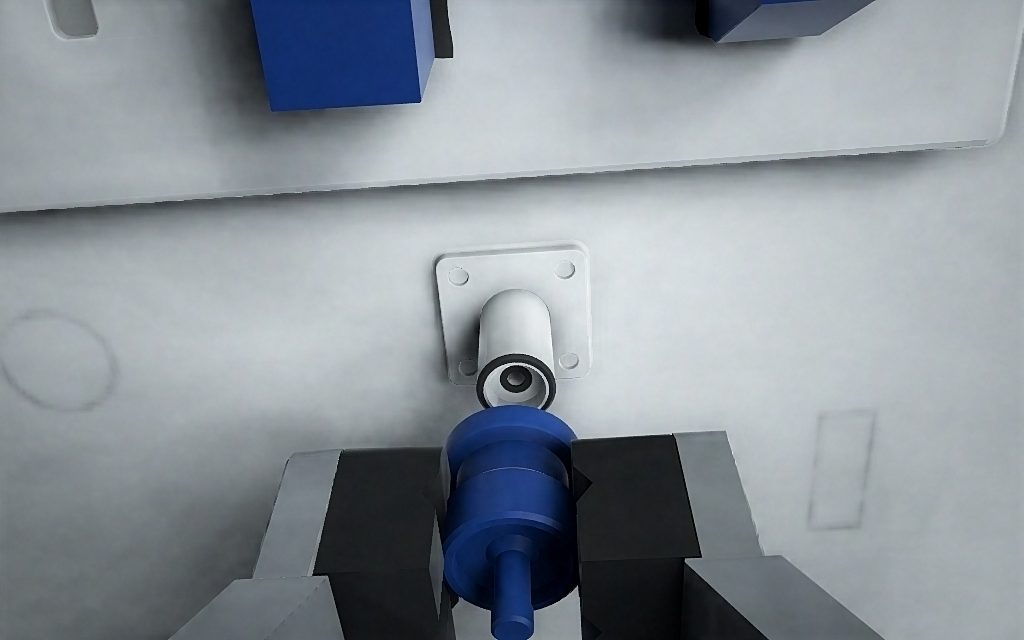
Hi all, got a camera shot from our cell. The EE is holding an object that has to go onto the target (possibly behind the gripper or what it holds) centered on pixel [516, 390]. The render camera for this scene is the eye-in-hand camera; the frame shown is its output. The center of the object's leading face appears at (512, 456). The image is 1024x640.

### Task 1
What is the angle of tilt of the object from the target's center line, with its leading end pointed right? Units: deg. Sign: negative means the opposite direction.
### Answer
0

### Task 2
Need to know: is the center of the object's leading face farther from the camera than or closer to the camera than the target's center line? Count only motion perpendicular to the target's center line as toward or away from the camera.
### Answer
farther

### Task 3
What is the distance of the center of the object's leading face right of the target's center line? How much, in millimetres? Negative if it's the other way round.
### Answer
-0.5

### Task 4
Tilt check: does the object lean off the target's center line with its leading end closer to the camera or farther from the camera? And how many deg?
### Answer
closer, 5°

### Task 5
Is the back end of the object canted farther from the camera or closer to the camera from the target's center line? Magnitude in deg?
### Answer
farther, 5°
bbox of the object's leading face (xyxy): [443, 401, 582, 507]
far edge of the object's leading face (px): (513, 507)
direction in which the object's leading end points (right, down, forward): [0.00, -0.55, 0.84]
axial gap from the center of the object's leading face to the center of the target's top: 3.2 mm
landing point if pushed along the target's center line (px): (512, 438)
